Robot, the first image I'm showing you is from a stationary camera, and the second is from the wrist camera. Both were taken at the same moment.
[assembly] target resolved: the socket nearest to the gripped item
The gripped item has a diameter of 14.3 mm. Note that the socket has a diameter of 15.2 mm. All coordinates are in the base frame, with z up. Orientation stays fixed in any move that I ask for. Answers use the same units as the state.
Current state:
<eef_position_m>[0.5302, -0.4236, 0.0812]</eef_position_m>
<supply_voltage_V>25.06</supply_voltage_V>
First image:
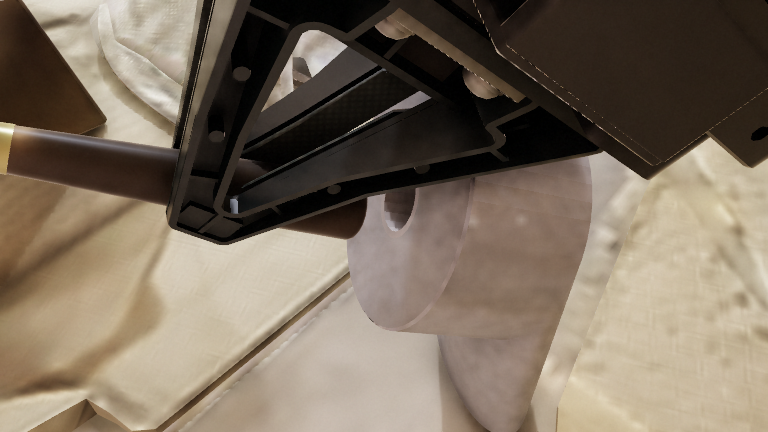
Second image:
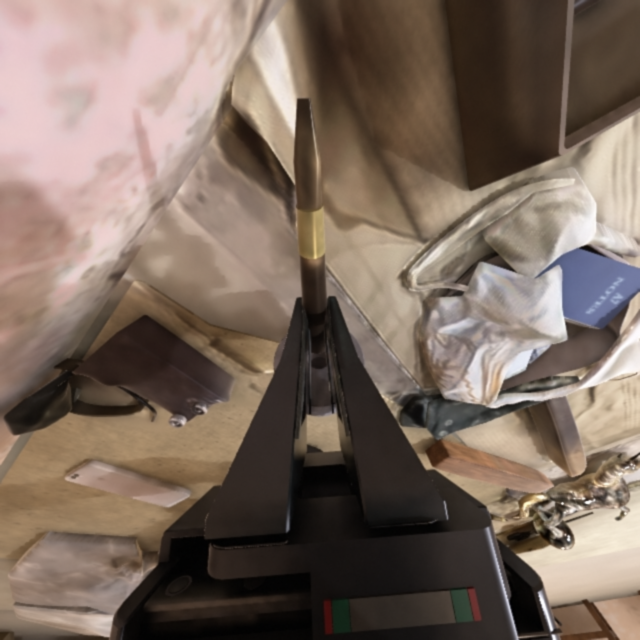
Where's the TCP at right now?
[0.5302, -0.4236, 0.0812]
